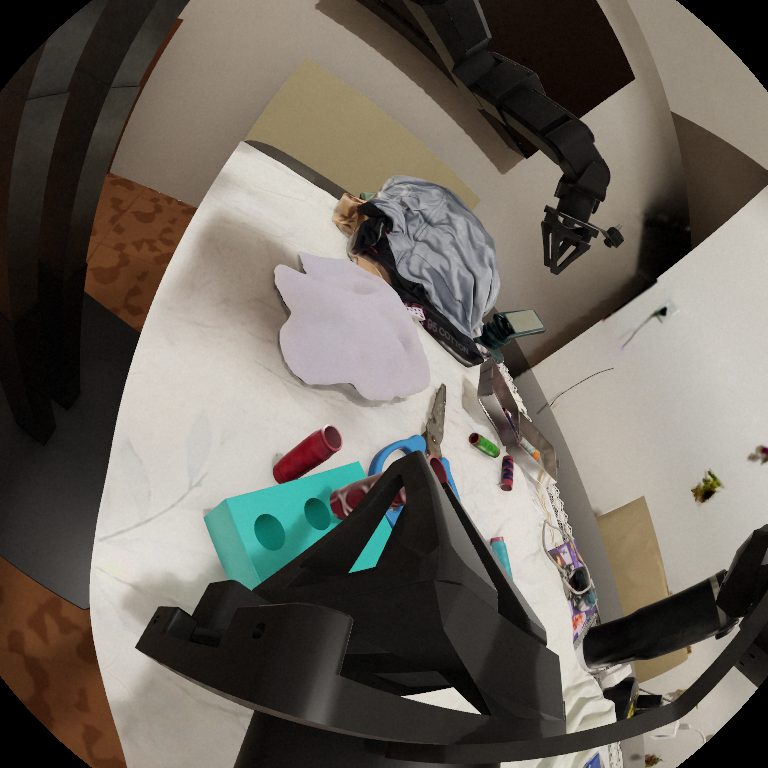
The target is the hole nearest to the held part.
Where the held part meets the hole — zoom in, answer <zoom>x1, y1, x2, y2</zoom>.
<zoom>280, 450, 380, 550</zoom>
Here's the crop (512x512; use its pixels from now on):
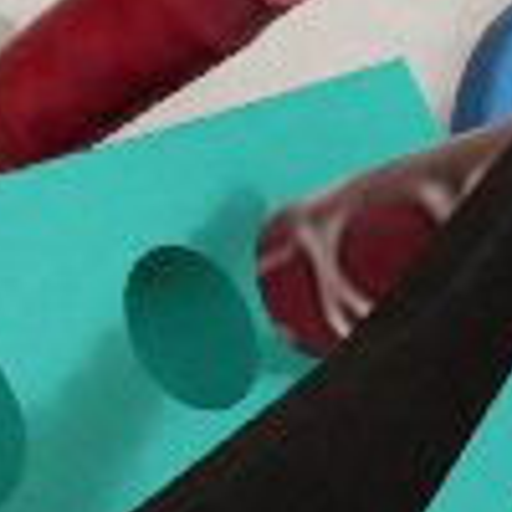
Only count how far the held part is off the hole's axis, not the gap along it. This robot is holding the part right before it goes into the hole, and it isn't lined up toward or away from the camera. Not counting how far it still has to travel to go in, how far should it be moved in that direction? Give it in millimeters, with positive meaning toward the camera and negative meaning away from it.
+7 mm
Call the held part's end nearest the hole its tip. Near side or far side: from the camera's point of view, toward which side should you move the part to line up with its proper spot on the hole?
Near side
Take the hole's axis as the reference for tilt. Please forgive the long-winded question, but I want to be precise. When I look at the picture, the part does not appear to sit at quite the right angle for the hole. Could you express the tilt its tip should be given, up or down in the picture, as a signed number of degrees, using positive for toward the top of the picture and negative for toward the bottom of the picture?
-6.1°
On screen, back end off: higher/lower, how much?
Lower, 6.1°
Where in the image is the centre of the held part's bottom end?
(305, 282)
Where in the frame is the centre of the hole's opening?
(192, 327)
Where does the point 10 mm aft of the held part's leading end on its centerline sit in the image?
(378, 261)
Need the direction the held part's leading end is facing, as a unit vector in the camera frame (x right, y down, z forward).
[-0.74, 0.43, 0.52]
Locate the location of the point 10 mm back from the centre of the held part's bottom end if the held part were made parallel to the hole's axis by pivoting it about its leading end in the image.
(369, 252)
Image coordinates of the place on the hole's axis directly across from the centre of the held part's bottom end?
(252, 300)
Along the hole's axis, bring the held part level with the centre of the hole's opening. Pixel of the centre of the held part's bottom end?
(245, 310)
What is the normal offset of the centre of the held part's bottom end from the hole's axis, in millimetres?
7
